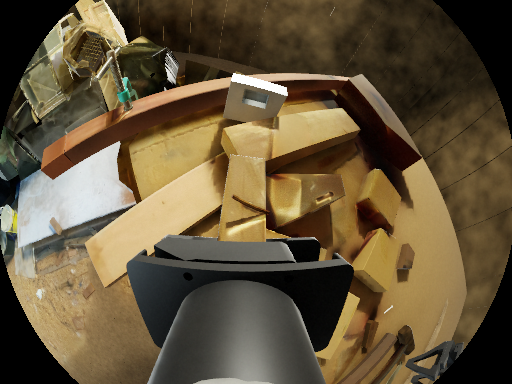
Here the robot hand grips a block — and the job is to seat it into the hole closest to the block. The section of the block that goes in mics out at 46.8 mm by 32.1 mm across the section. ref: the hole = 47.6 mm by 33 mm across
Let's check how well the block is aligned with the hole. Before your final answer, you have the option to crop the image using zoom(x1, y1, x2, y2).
zoom(130, 40, 360, 270)
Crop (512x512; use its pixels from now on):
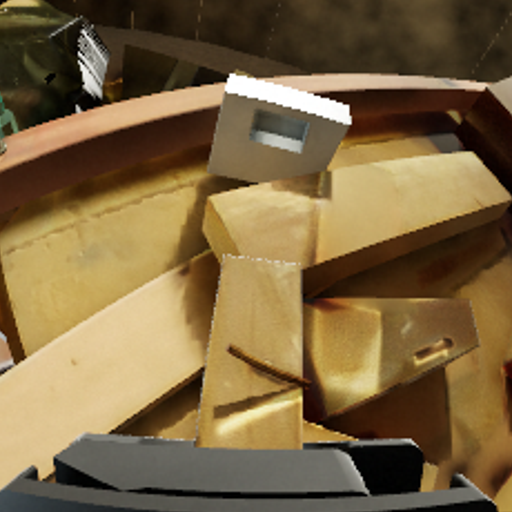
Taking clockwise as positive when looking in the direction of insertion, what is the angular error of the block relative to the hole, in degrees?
-9°
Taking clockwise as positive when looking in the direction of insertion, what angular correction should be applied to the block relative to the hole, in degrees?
9°
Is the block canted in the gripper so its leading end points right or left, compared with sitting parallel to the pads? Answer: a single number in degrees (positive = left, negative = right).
-4
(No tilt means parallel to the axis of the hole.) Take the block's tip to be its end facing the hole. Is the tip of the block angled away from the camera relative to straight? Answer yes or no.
yes
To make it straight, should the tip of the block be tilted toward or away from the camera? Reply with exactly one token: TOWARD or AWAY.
TOWARD
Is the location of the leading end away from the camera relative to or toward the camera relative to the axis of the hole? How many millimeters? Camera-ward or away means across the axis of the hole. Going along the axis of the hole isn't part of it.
Unclear from this view: probably between 8.0 mm toward and 2.0 mm away. A closer look or another angle would help.
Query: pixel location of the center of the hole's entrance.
(279, 131)
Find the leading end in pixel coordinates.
(262, 278)
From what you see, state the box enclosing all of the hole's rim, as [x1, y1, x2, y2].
[249, 108, 309, 153]
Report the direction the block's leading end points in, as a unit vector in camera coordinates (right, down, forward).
[0.04, -0.80, 0.59]
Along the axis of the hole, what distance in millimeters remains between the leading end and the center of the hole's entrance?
Unclear at this size: about 124 to 158 mm. A closer look would settle it.
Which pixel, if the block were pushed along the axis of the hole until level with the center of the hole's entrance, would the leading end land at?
(279, 131)
